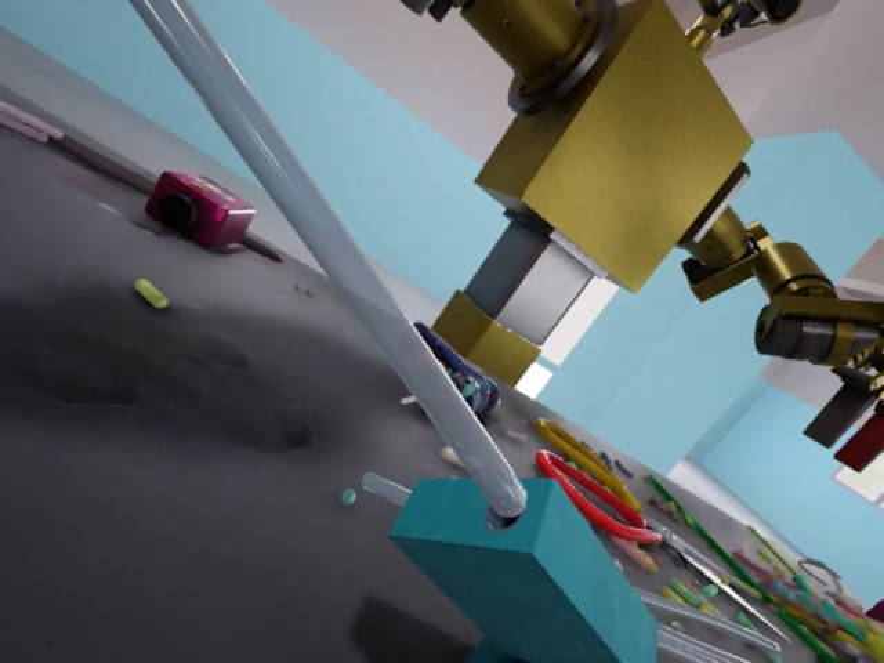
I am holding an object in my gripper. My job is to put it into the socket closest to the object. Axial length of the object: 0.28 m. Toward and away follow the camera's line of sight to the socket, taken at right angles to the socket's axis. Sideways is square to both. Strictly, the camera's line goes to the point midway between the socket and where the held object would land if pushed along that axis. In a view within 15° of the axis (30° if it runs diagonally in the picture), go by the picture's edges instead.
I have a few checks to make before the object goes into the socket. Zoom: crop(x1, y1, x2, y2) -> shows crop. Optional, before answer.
crop(400, 380, 600, 580)
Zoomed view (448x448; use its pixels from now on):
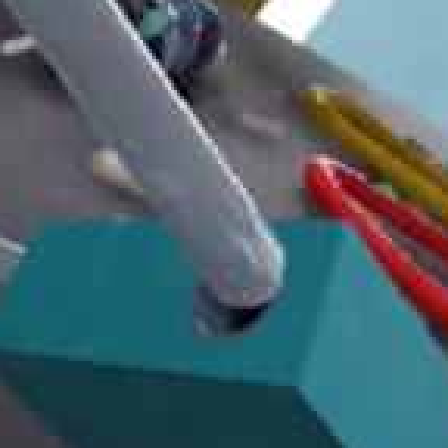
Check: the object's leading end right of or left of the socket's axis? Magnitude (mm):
Right, 2.0 mm
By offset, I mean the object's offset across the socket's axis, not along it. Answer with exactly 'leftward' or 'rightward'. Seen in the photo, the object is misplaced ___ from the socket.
rightward
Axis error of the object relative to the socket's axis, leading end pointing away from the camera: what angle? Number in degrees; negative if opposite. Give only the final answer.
-7
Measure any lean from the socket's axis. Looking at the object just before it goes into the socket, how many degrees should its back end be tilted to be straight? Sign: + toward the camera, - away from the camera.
+7°
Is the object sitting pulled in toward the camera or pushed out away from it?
Pulled in toward the camera, 2.7 mm.
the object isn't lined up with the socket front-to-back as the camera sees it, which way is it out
forward, toward the camera
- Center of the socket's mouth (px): x=233, y=292
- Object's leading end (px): x=262, y=289
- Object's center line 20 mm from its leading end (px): x=134, y=109
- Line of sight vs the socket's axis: 47°
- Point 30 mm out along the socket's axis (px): x=34, y=47
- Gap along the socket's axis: 0.7 mm
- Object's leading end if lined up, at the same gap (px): x=229, y=287
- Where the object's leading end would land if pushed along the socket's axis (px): x=266, y=294
